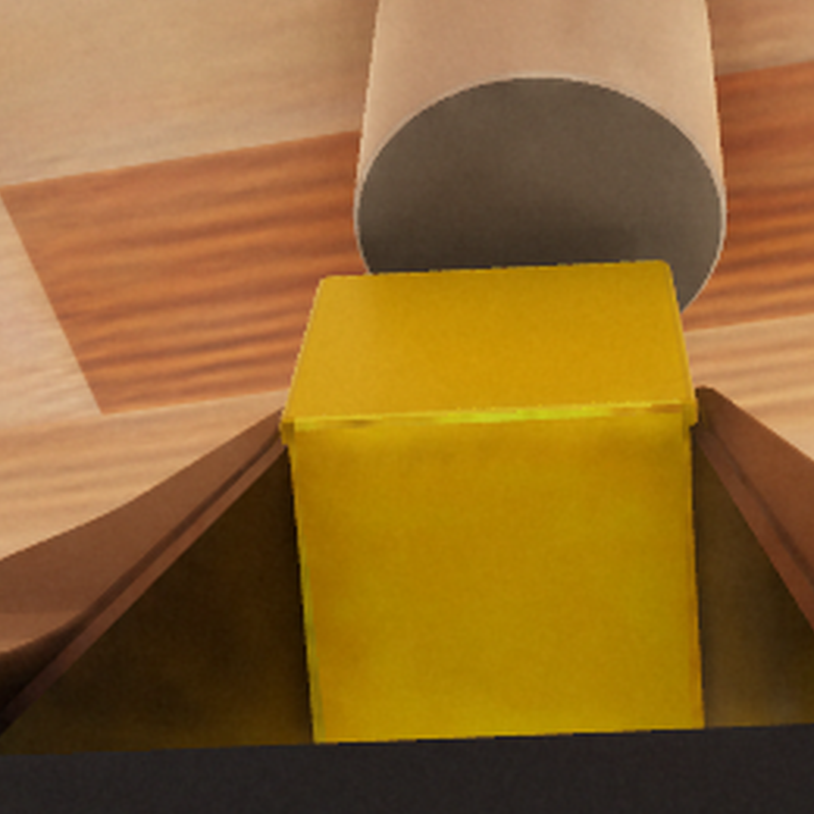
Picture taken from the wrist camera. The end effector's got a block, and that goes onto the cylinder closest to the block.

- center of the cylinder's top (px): (539, 230)
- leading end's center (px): (504, 432)
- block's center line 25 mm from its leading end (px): (499, 575)
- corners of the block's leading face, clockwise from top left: (317, 274), (671, 257), (679, 580), (348, 594)
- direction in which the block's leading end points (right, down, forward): [0.01, -0.37, 0.93]
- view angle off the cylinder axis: 38°
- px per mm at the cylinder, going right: 12.3
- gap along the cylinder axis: 8 mm
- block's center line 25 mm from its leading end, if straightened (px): (497, 666)
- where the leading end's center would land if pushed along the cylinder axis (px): (506, 368)
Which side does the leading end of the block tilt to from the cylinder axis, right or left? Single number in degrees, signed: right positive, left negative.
0
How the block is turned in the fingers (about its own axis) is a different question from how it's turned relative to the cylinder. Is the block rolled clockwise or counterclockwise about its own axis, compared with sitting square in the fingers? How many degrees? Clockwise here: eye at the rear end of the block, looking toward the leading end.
0°
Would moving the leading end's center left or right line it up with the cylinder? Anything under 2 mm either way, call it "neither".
right
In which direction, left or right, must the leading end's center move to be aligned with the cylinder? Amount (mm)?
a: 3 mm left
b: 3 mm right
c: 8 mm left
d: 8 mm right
b
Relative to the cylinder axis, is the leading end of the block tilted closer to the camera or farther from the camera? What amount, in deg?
farther, 20°
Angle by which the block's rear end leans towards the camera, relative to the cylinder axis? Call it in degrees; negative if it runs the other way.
+20
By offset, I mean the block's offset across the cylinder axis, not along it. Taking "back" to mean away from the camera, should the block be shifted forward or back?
forward
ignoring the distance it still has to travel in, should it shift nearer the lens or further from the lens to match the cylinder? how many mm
nearer the lens, 15 mm
